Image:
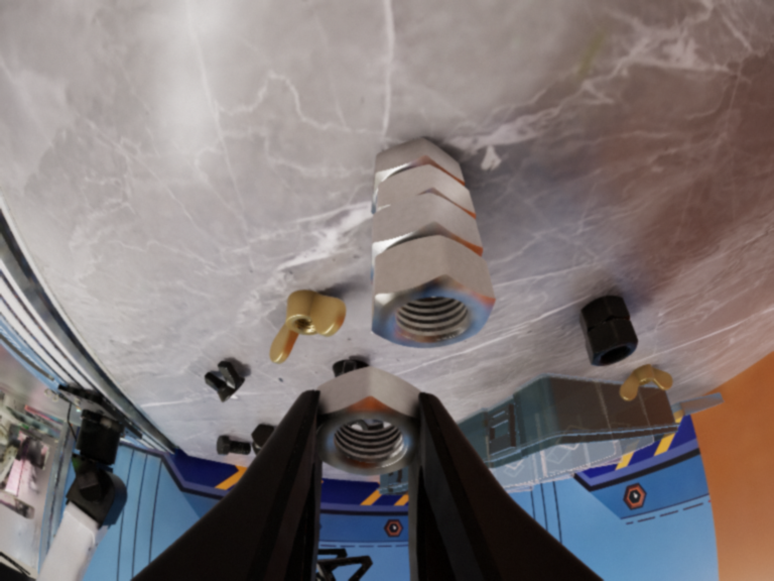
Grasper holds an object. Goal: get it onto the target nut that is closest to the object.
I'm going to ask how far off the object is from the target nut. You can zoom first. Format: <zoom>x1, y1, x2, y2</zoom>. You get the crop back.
<zoom>180, 190, 570, 580</zoom>
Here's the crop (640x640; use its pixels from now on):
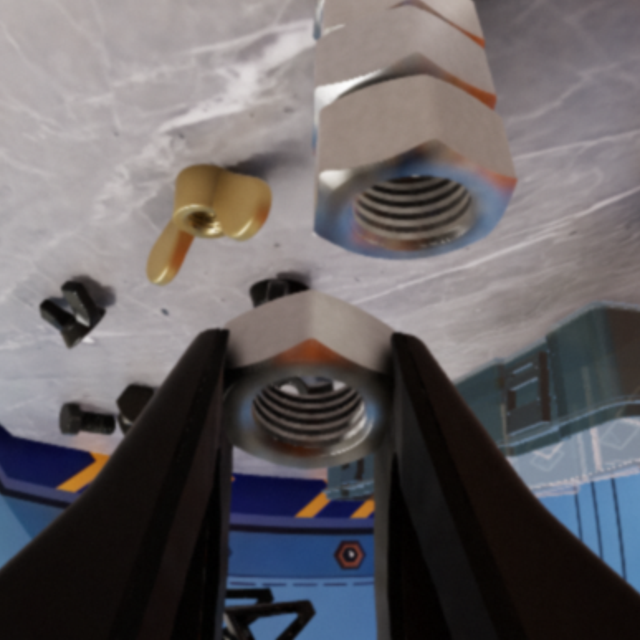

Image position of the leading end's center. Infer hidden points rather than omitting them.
x=308, y=356

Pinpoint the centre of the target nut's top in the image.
x=411, y=217

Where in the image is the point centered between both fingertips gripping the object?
x=308, y=366

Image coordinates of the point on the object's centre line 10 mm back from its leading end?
x=307, y=409

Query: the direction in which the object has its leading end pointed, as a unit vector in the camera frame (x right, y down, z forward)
[-0.03, -0.42, 0.90]

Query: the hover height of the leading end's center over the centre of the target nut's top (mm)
10.5 mm

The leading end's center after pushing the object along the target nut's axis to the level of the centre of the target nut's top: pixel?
x=310, y=290

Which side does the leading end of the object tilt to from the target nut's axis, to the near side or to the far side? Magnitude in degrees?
Far side, 27 degrees

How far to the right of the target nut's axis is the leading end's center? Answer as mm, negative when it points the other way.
-13.7

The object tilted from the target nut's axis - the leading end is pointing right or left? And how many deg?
Left, 2 degrees

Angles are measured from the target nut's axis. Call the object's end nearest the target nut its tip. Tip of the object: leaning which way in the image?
Left

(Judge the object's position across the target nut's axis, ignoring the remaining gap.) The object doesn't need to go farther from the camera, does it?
No, it doesn't.

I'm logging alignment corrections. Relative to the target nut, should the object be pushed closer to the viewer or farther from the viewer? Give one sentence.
It should be pushed closer to the viewer.
